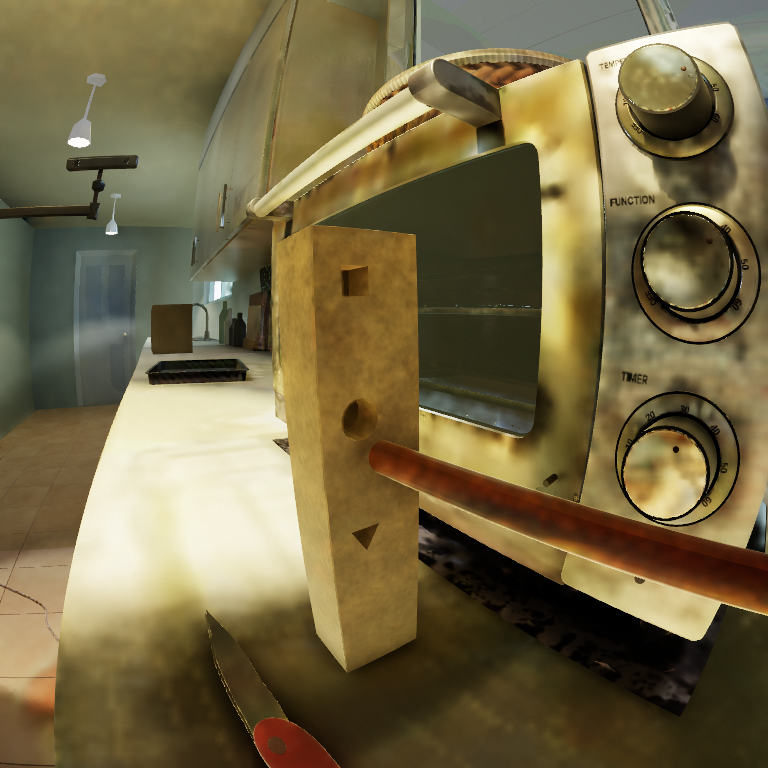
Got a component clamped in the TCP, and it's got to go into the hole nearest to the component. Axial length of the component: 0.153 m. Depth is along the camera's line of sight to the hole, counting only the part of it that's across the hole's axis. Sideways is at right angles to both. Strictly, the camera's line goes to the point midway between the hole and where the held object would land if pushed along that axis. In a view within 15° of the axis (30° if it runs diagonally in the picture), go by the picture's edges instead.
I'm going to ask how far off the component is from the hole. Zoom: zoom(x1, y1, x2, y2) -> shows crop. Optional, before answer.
zoom(300, 370, 490, 560)
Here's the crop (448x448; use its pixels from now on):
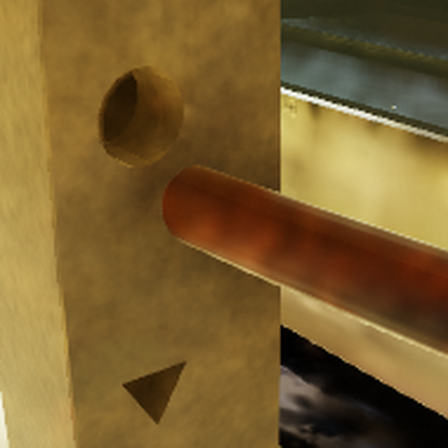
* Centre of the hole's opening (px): (142, 117)
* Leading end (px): (184, 199)
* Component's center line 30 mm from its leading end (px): (375, 272)
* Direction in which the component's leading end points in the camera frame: [-0.61, -0.10, 0.78]
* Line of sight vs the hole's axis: 34°
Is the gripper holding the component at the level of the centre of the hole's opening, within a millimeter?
No
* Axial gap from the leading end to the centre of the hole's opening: 6.1 mm
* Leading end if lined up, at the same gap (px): (169, 129)
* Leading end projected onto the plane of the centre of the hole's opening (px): (156, 185)
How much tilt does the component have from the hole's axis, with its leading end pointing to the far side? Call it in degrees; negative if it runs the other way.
-2
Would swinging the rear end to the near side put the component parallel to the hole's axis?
Yes
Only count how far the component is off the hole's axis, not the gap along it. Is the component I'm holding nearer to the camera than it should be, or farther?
It's farther than it should be.
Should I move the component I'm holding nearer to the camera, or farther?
I should move it nearer.
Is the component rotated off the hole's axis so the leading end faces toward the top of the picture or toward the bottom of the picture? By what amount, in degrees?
Down, 4°
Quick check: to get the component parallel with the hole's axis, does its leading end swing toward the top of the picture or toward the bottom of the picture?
Up
